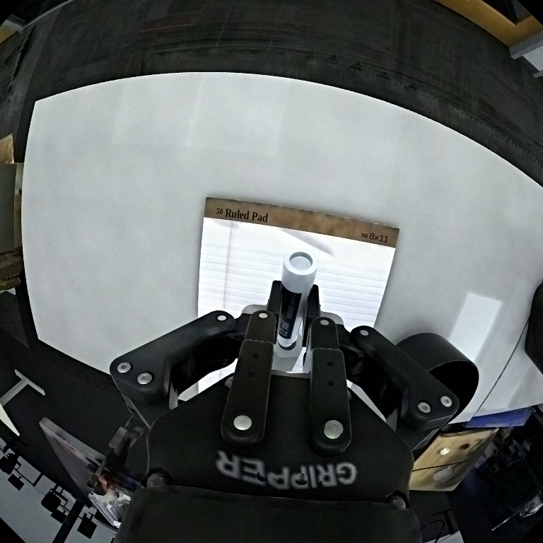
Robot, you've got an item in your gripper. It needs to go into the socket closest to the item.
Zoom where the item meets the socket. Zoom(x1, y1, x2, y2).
zoom(220, 310, 340, 430)
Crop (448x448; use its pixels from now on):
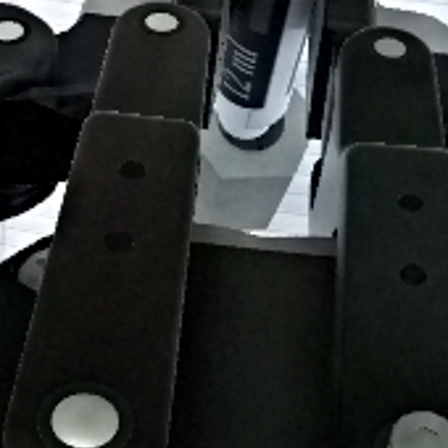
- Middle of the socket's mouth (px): [251, 120]
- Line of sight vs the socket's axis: 28°
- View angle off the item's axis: 22°
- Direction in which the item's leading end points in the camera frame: [-0.02, 0.61, 0.80]
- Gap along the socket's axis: 34.0 mm
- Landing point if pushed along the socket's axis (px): [225, 173]

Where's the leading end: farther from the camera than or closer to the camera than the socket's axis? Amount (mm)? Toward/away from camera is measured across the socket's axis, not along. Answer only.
17.1 mm closer

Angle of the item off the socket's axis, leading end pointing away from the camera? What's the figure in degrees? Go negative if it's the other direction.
+6

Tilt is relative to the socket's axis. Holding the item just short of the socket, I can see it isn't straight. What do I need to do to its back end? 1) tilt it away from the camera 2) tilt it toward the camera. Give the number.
1

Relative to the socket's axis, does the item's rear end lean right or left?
Left

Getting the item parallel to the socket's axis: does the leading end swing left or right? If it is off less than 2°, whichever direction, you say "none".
Left
